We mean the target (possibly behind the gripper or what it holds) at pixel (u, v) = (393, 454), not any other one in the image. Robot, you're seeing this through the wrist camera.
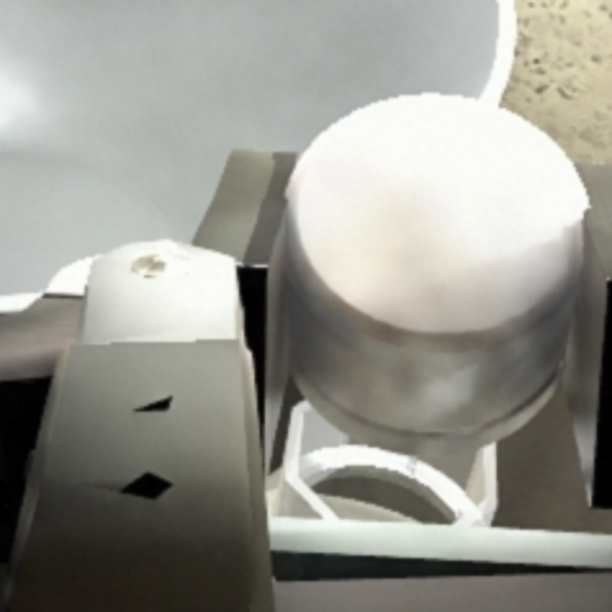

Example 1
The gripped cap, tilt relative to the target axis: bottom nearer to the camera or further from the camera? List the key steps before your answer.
If it were straight, the gripped cap would be seen about 45° from end-on
It's seen about 29° from end-on
Its rear end leans 45 - 29 = 16° nearer to the camera, so its bottom points further from the camera
So: further

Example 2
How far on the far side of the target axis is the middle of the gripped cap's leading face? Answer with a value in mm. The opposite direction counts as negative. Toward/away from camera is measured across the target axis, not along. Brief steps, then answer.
Bottom at x=426, y=321, target at x=393, y=454
Gap along the axis ≈ 20.4 mm
Pushed straight on, it lands at x=395, y=440
Its miss has a component of 14.4 px further from the camera
Scale that way ≈ 6.74 px/mm
Offset = 14.4 / 6.74 = 2.1 mm
So: +2.1

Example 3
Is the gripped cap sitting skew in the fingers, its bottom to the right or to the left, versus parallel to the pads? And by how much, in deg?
0 deg

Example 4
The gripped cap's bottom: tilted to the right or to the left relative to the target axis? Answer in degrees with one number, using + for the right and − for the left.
+5
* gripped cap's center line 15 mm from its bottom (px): x=433, y=248
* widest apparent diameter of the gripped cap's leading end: 292 px
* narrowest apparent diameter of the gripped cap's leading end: 254 px
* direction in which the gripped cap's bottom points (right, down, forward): [-0.02, 0.59, 0.81]
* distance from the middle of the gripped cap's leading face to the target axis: 2.1 mm
